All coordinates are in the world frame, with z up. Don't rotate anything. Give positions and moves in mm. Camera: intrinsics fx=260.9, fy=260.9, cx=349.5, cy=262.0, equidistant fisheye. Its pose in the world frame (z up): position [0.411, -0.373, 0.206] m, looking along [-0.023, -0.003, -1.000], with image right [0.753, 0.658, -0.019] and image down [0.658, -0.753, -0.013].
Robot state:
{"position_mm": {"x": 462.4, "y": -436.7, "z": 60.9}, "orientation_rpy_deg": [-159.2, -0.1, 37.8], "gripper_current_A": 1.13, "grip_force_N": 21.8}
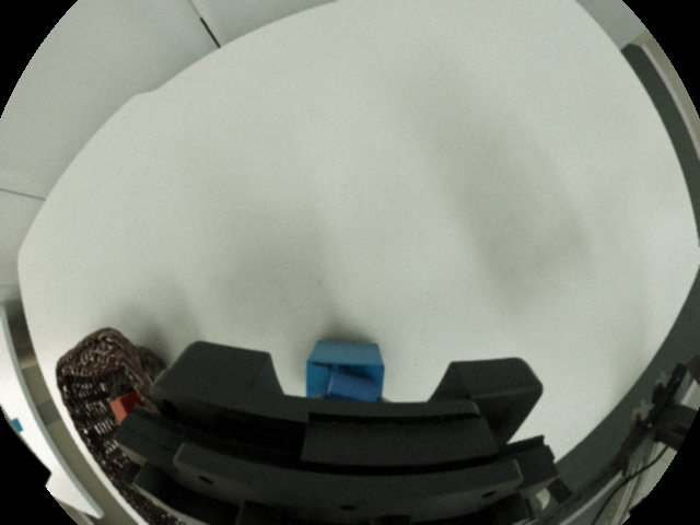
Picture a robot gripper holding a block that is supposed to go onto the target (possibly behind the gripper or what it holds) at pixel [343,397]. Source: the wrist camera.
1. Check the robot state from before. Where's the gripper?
{"x": 462.4, "y": -436.7, "z": 60.9}

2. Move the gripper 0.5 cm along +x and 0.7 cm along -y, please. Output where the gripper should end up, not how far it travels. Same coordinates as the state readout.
{"x": 467.4, "y": -443.7, "z": 60.9}

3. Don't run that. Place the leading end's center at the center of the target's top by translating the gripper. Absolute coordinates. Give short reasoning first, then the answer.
Now at {"x": 462.4, "y": -436.7, "z": 60.9}
Move by {"x": -1.8, "y": -4.5, "z": -0.4}
x: 462.4 - 1.8 = 460.6
y: -436.7 - 4.5 = -441.2
z: 60.9 - 0.4 = 60.5
So: {"x": 460.6, "y": -441.2, "z": 60.5}
